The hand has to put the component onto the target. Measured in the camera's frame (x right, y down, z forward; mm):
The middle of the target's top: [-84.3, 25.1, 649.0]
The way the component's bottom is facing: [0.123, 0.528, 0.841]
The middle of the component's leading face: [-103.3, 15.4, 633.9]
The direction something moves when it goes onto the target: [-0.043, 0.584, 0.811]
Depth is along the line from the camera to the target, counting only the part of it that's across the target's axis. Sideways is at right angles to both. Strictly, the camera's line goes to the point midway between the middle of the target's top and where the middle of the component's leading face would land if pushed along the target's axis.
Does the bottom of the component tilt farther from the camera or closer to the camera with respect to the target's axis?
Farther

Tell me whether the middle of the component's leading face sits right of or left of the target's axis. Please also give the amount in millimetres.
Left, 19.5 mm

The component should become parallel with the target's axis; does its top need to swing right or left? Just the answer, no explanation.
Right
